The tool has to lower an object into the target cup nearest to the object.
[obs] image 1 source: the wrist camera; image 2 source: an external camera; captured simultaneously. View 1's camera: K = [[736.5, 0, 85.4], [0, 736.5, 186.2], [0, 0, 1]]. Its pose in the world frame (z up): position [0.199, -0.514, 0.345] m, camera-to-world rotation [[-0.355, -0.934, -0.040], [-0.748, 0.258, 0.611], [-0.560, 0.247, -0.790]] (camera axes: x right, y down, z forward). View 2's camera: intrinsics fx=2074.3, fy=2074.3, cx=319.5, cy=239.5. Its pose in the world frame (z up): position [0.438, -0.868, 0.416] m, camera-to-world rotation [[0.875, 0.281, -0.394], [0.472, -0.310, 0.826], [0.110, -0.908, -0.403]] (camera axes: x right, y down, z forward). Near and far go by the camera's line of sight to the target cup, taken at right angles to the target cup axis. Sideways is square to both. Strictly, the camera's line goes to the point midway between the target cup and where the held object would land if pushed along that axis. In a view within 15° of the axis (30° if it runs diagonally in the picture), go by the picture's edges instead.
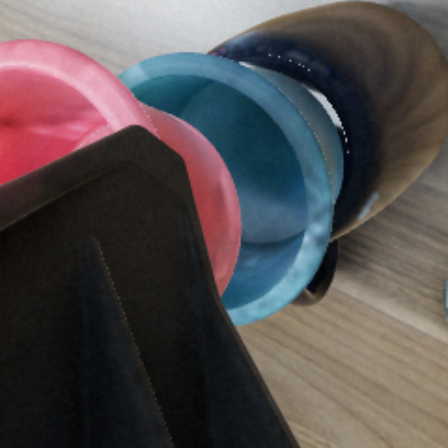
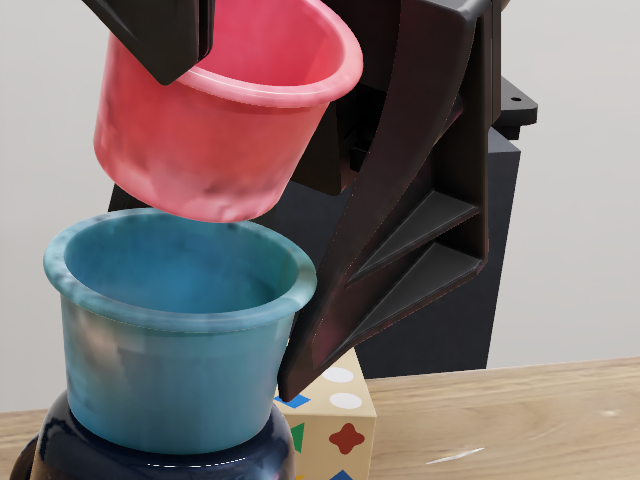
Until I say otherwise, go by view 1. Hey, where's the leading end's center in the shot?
x=138, y=223

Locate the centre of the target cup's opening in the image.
x=186, y=197

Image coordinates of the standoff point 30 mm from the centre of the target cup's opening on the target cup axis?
x=128, y=230

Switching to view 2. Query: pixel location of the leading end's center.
x=187, y=166

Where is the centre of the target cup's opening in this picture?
x=181, y=260

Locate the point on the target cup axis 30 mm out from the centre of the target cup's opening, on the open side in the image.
x=190, y=160

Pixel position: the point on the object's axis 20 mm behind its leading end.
x=207, y=105

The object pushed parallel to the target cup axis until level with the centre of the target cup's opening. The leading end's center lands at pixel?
x=178, y=264

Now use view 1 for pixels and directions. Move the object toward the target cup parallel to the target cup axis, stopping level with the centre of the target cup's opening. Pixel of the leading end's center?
x=194, y=191

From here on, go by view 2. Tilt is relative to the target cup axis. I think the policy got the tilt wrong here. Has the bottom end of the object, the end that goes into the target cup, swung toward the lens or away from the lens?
away

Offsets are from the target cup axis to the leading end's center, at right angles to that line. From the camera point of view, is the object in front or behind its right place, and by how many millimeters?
In front, 3 mm

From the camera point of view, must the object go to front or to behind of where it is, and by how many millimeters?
To behind, 3 mm

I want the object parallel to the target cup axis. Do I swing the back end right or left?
Left

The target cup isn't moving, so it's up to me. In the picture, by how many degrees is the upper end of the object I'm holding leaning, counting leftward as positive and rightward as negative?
-11°

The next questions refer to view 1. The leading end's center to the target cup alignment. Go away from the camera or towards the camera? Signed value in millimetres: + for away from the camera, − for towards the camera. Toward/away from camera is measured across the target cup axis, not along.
3

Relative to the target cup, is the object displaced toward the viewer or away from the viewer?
Toward the viewer

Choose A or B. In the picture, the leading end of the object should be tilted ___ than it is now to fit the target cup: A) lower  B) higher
B

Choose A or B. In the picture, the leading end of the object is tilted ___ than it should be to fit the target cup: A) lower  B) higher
A
